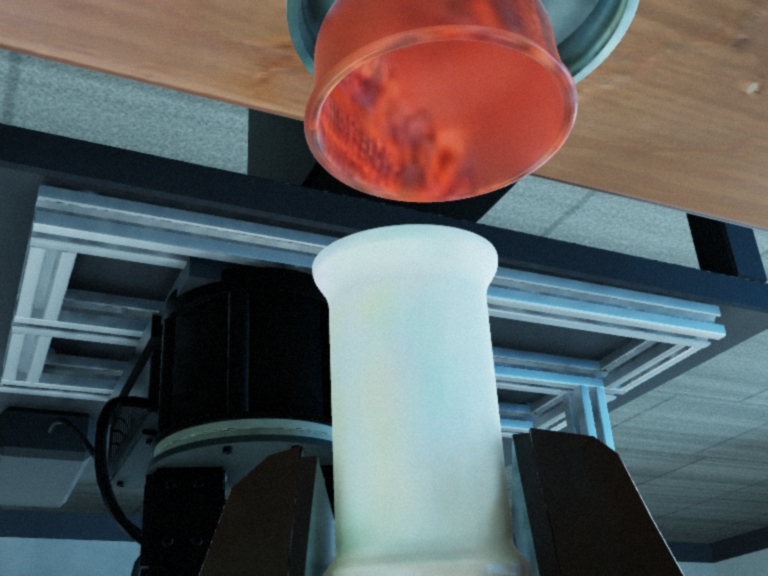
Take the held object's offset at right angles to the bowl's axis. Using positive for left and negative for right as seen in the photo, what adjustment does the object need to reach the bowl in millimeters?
-8.0 mm
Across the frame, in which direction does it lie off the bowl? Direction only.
left
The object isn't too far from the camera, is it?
No, it isn't.
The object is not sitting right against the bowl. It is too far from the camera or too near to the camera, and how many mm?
Too near to the camera, by 0.8 mm.
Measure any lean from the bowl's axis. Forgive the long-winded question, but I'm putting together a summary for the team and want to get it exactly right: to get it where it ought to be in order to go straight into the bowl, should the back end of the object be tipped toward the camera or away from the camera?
Toward
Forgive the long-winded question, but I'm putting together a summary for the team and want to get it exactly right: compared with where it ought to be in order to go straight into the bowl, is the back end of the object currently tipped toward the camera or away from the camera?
Away
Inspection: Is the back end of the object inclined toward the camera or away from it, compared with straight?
The back end is inclined 6° away from the camera.
